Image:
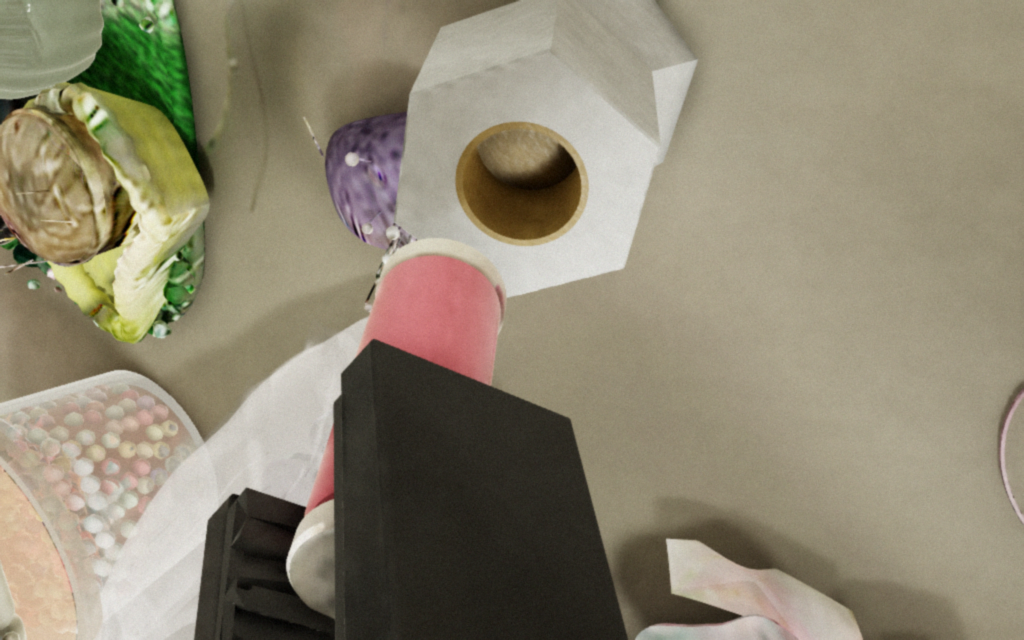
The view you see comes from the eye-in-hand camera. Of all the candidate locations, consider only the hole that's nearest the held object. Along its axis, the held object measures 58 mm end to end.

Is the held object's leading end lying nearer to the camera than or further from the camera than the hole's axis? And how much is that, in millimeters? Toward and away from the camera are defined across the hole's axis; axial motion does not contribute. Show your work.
Leading end at (443, 292), hole at (521, 186)
Gap along the axis ≈ 33.9 mm
Pushed straight in, it lands at (468, 196)
Its miss has a component of 21.6 px further from the camera
Scale that way ≈ 4.71 px/mm
Offset = 21.6 / 4.71 = 4.6 mm
So: further, 4.6 mm

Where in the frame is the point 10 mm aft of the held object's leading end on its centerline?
(434, 329)

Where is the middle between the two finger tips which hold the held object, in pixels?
(386, 476)

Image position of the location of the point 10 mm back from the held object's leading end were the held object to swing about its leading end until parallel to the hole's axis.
(434, 327)
